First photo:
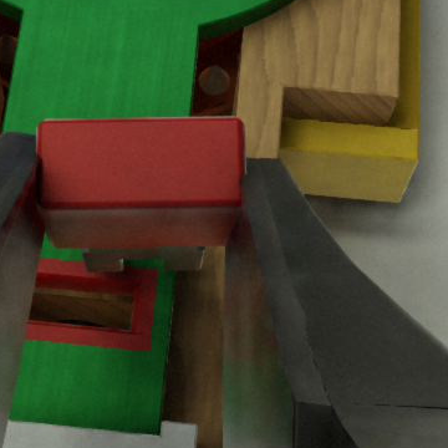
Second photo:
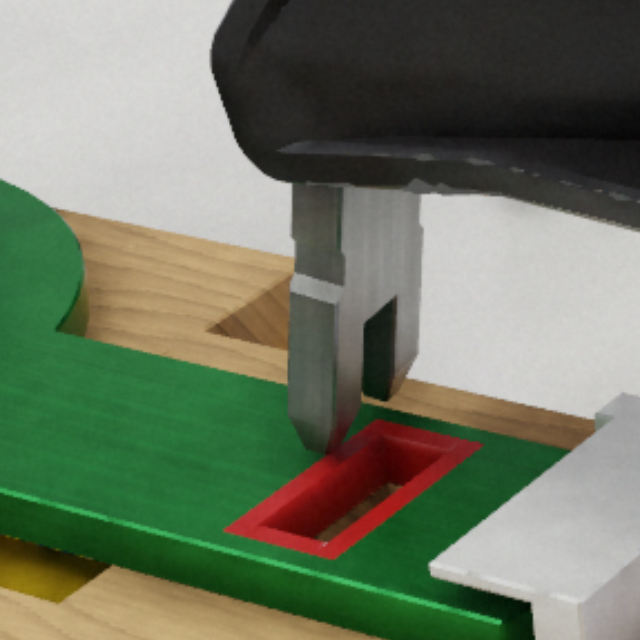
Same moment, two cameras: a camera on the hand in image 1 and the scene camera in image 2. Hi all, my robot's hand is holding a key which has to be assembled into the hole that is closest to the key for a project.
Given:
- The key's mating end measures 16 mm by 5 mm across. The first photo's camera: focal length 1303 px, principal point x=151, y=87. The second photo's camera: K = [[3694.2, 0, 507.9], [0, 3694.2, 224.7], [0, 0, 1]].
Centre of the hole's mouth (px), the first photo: x=72, y=301
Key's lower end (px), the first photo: x=143, y=259
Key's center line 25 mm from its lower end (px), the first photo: x=142, y=219
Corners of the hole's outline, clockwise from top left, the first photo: x=13, y=273, x=136, y=285, x=131, y=330, x=6, y=318
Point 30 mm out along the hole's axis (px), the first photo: x=59, y=221
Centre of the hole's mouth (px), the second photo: x=355, y=487
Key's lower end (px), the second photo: x=352, y=420
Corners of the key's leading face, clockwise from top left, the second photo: x=296, y=451, x=374, y=381, x=406, y=391, x=329, y=462
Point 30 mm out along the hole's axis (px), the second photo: x=318, y=174
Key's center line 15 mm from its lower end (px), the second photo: x=357, y=276
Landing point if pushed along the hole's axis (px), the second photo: x=353, y=427
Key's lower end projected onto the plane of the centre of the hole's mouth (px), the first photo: x=143, y=260
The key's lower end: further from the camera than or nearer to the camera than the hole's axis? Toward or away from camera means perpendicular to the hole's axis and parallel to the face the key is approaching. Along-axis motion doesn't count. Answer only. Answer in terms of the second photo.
Further
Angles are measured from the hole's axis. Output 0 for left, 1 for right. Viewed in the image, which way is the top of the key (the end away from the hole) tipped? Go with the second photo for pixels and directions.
1
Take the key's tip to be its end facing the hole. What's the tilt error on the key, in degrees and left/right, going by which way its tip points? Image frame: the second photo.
7.3° left
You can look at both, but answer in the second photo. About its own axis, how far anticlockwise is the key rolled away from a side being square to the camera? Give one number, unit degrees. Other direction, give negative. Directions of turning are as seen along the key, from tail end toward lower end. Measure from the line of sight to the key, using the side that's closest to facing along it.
-28.2
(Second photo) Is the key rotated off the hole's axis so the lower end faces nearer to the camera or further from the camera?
Further
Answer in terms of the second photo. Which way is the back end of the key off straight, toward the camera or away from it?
Toward the camera, by 5.2°.
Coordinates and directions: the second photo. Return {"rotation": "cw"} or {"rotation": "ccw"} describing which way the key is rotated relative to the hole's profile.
{"rotation": "ccw"}
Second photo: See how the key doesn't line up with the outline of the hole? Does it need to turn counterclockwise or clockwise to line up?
clockwise
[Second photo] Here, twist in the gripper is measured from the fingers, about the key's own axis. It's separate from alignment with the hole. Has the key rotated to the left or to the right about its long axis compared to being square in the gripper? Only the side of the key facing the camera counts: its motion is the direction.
Right
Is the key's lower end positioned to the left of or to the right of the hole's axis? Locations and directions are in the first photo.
Right
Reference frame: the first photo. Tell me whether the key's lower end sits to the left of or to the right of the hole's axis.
Right
